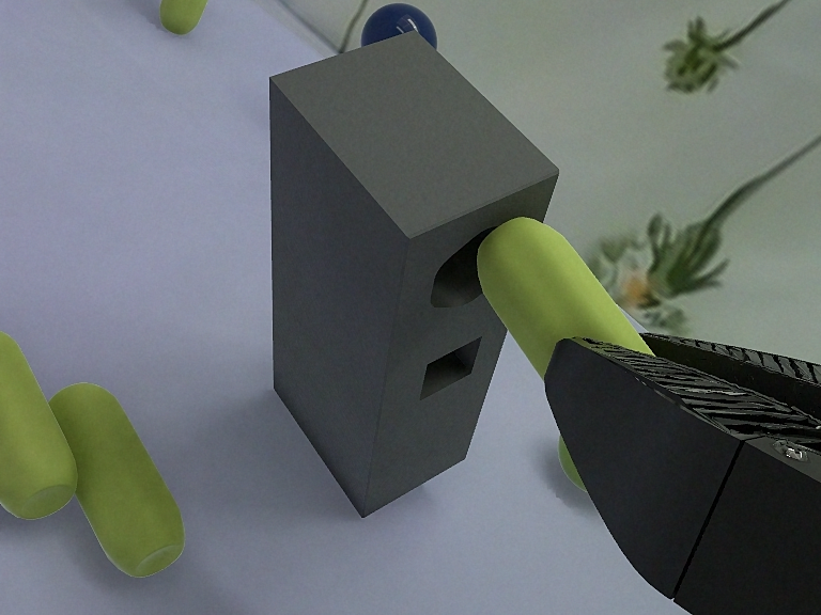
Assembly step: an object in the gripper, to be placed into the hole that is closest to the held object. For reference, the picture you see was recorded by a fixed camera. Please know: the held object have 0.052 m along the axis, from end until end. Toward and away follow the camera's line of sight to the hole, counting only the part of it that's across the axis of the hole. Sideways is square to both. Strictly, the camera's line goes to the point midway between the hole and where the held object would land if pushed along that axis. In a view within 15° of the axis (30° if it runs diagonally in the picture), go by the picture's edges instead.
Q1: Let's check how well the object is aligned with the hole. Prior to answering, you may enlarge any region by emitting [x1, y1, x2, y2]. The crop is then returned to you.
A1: [370, 110, 630, 370]
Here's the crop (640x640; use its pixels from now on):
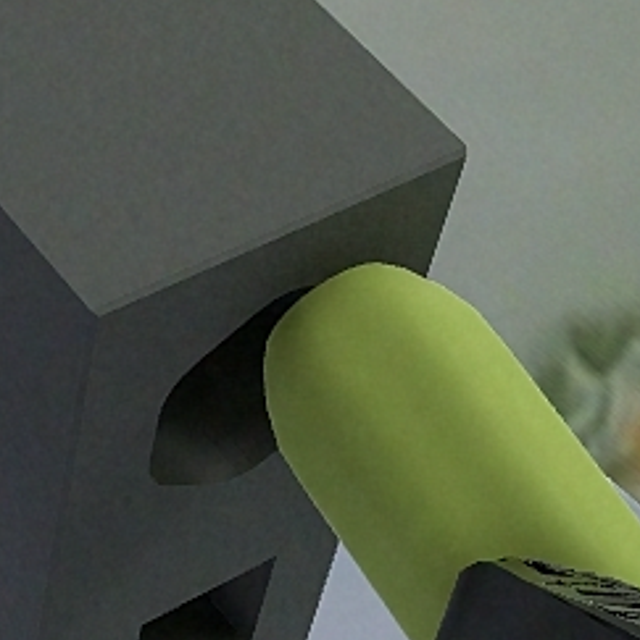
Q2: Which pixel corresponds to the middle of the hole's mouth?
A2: (262, 388)
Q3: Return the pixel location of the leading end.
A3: (328, 312)
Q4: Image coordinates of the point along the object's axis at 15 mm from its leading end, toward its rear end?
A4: (423, 443)
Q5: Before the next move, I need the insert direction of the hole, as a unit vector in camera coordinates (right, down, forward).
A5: [-0.56, -0.69, 0.46]
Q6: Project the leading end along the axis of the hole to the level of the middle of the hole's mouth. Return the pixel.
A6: (321, 304)
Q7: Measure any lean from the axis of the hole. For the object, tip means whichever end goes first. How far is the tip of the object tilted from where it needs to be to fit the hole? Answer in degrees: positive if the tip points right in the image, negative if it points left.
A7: +7°
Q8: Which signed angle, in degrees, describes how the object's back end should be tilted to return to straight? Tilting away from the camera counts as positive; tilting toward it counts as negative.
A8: -3°
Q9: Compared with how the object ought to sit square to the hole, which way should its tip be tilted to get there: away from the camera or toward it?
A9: Away from the camera
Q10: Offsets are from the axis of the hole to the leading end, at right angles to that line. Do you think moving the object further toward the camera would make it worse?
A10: Yes
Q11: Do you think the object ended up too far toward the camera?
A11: Yes
